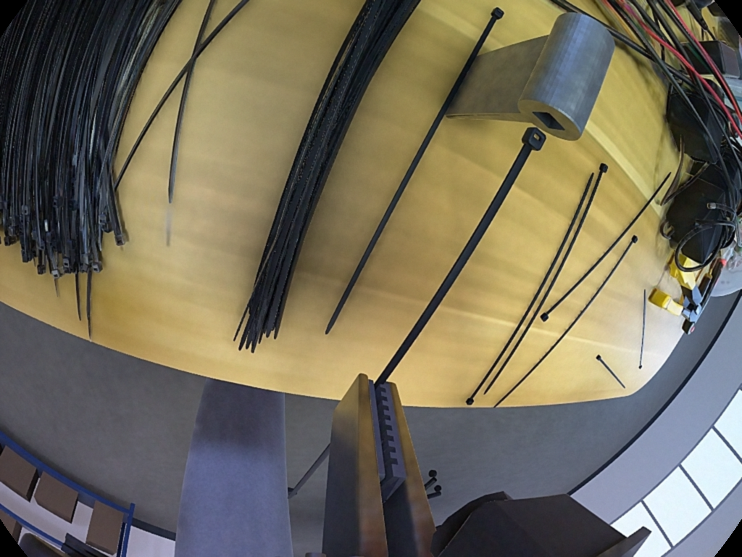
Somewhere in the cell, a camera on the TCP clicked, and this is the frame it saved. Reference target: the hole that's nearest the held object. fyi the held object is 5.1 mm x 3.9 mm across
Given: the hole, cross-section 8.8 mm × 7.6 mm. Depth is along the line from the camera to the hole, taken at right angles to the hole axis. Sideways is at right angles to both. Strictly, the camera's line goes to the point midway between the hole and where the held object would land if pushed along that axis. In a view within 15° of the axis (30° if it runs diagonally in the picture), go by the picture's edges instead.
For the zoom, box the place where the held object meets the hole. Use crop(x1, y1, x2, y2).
crop(510, 70, 630, 190)
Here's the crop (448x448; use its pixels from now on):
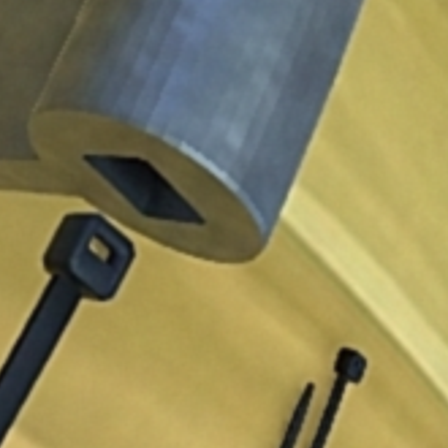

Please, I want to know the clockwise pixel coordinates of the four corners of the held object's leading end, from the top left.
(66, 206), (95, 206), (142, 248), (112, 246)

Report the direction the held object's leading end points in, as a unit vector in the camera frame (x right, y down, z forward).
[0.46, -0.82, -0.34]

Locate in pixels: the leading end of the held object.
(104, 227)

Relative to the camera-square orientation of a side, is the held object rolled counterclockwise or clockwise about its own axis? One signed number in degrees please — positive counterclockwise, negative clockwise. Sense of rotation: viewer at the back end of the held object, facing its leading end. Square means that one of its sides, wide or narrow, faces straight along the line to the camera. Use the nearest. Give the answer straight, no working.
-31

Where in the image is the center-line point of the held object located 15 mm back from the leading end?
(14, 393)

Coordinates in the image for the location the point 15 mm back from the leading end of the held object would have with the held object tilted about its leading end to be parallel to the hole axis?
(19, 396)

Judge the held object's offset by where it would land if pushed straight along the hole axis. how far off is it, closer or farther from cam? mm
closer, 3.9 mm

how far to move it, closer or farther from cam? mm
farther, 3.9 mm

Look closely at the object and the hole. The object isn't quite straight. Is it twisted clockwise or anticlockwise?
anticlockwise

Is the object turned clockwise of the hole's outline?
No.

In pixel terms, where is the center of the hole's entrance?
(144, 189)

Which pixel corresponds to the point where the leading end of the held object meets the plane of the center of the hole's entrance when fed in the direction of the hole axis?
(134, 162)
